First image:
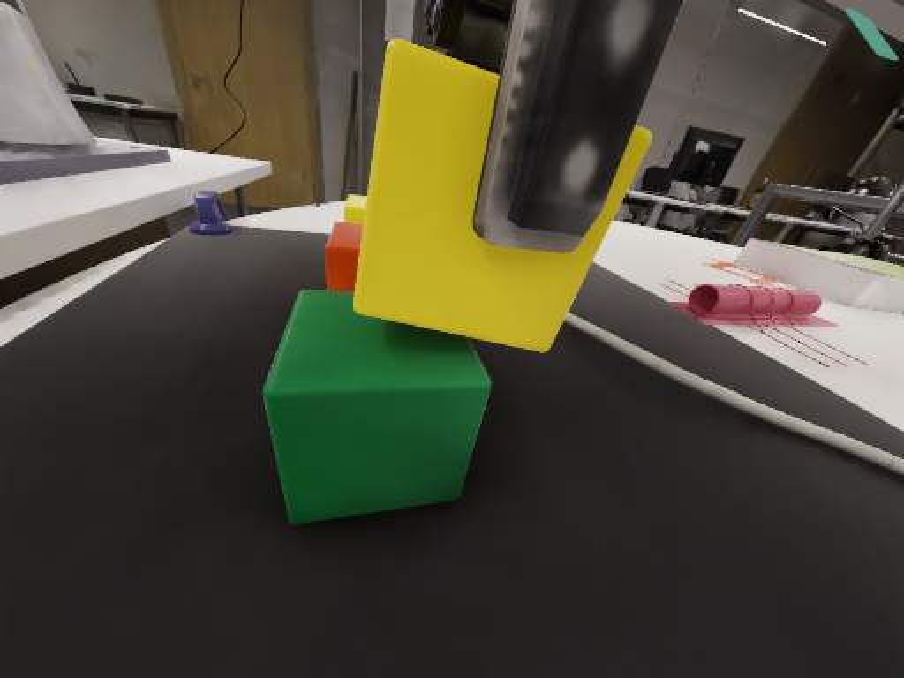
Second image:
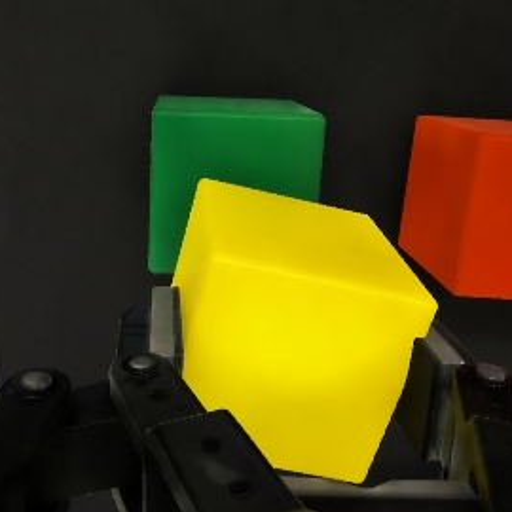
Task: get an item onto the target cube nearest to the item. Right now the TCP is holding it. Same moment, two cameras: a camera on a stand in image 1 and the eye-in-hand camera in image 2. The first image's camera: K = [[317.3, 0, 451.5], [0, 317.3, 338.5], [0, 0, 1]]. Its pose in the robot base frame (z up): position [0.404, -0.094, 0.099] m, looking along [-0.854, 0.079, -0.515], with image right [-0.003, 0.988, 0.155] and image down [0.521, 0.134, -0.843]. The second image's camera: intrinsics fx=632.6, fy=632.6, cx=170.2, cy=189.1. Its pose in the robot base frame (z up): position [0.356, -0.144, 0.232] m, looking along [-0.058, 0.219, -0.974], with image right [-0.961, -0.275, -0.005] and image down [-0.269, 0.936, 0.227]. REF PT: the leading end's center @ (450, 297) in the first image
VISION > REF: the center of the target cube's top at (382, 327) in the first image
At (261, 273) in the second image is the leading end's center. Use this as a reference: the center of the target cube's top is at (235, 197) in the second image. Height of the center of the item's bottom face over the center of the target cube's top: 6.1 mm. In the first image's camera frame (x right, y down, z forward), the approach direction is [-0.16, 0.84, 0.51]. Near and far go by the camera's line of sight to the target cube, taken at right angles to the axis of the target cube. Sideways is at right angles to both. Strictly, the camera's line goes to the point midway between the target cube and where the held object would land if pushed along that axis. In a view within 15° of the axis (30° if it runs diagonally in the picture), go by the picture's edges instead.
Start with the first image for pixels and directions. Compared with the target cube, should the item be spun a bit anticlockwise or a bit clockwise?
anticlockwise

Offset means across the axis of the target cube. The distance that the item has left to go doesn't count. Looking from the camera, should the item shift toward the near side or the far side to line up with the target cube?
Near side

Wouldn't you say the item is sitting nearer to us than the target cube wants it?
No

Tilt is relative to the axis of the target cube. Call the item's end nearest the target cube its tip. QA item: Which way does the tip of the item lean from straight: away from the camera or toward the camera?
The tip leans 2° toward the camera.

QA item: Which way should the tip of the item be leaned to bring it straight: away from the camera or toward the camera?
The tip should be leaned 2° away from the camera.

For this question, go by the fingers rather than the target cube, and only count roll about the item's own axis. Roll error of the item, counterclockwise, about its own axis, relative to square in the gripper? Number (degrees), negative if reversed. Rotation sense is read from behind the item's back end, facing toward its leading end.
-11

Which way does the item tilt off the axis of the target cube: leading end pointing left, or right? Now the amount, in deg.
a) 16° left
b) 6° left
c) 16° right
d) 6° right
b

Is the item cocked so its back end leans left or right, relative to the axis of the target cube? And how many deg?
6° right

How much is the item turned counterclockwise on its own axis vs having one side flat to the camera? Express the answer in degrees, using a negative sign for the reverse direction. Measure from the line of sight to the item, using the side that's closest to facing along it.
9
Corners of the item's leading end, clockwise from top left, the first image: (381, 256), (509, 287), (549, 356), (350, 315)
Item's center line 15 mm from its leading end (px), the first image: (464, 250)
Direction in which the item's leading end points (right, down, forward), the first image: [-0.26, 0.85, 0.47]
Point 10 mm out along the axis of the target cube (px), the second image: (238, 206)
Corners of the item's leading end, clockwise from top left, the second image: (199, 175), (370, 213), (316, 360), (159, 328)
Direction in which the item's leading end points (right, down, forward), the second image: [-0.01, -0.34, 0.94]
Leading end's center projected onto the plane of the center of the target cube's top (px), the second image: (258, 265)
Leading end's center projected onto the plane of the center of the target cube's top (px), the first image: (447, 315)
